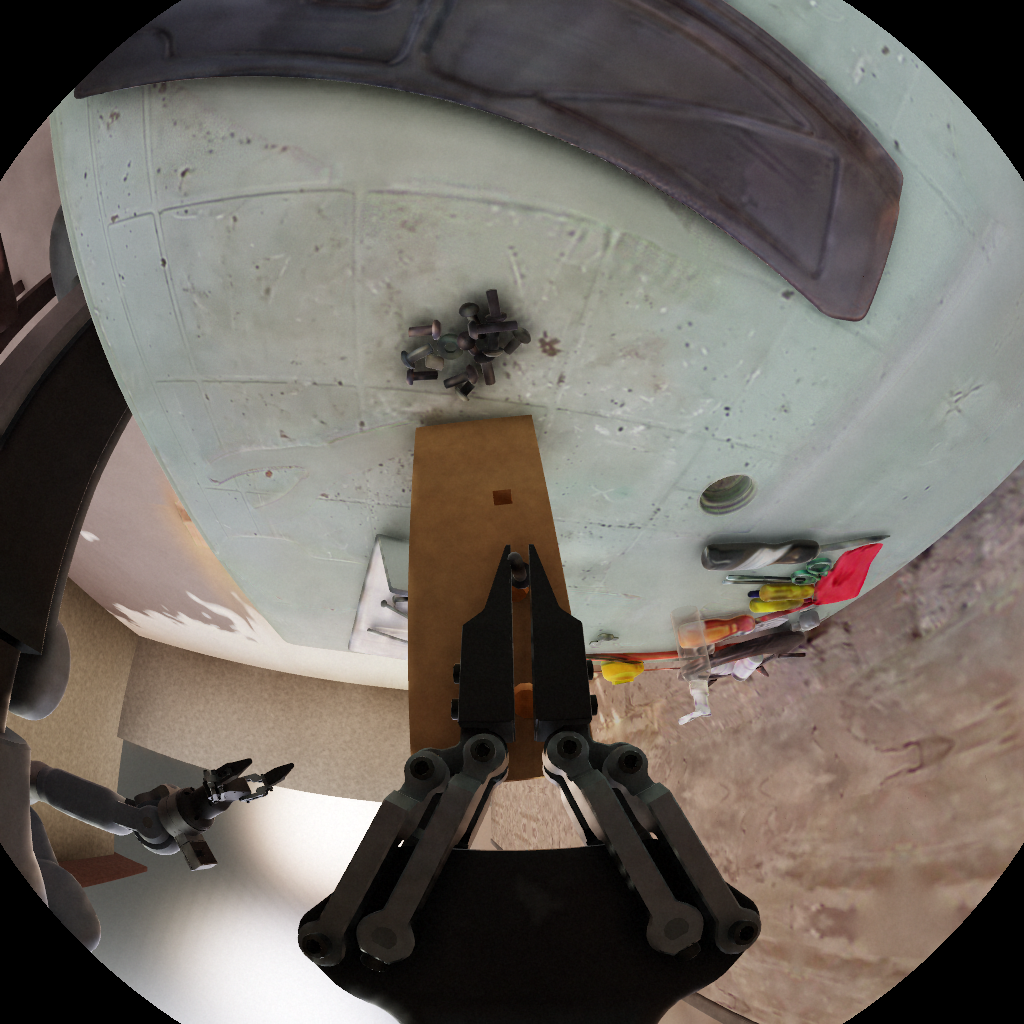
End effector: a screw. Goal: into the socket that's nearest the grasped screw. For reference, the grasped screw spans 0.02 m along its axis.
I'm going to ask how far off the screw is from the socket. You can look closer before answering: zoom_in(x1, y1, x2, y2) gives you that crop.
zoom_in(480, 510, 590, 620)
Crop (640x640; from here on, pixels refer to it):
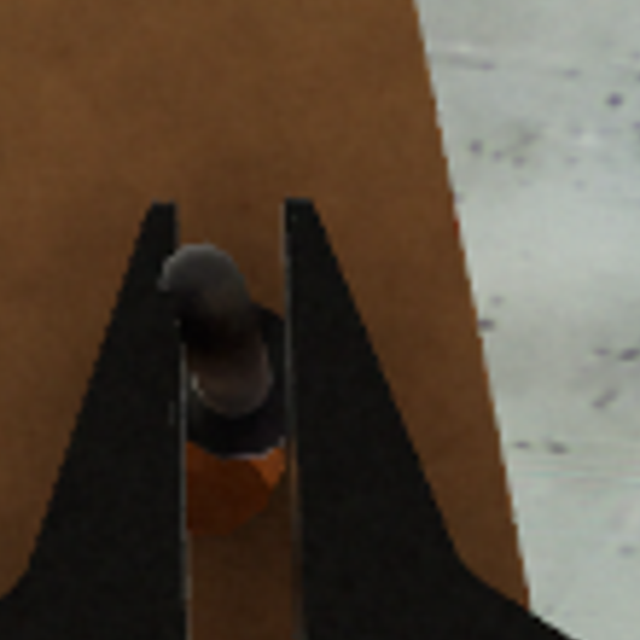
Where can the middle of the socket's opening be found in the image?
[192, 449]
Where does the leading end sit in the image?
[234, 387]
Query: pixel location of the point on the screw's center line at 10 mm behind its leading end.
[231, 343]
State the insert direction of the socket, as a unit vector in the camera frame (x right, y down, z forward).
[0.04, 0.59, 0.81]
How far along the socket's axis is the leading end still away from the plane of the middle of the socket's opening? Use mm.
12 mm
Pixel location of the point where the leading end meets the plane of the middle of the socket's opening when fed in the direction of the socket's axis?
[239, 474]
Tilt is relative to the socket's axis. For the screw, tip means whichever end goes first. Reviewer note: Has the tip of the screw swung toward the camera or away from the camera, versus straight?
The tip has swung 12.9° away from the camera.
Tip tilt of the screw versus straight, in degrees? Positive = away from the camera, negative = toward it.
+12.9°
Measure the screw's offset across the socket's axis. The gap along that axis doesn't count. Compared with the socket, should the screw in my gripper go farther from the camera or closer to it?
It should go farther from the camera.
